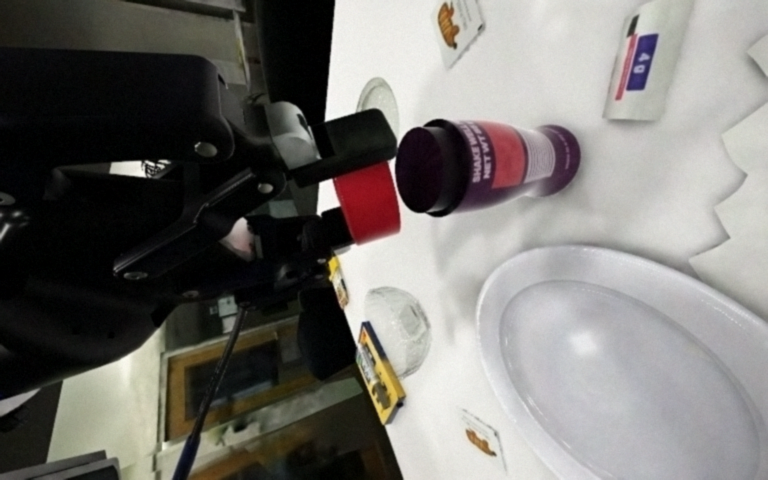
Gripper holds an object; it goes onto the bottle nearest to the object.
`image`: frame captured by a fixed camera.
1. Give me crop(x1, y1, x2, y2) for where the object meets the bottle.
crop(300, 60, 530, 290)
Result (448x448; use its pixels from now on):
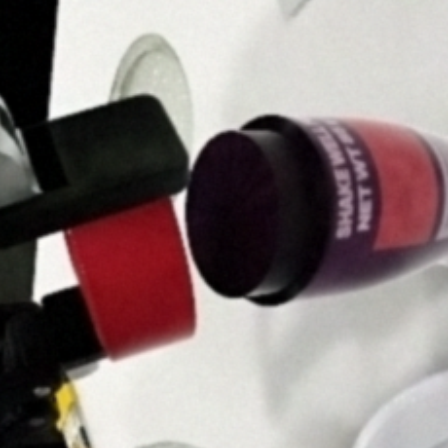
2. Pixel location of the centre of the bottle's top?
(225, 218)
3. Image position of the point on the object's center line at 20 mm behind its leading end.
(77, 261)
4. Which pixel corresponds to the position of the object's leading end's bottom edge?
(187, 336)
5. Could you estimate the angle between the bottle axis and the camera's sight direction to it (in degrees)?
55°
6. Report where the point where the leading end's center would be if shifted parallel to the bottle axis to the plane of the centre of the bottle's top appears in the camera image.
(239, 229)
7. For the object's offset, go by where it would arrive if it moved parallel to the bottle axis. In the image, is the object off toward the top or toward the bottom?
Bottom
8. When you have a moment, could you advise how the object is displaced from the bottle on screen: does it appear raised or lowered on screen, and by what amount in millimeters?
Lowered, 3.1 mm
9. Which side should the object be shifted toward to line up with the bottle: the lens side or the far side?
the far side
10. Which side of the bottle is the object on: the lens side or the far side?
the lens side
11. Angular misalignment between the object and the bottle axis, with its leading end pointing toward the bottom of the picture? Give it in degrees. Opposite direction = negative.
-11
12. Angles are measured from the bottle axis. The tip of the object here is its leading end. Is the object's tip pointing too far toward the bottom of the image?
No
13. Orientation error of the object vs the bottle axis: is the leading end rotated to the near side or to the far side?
Near side
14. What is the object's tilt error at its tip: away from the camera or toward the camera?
The tip is off by 18° toward the camera.
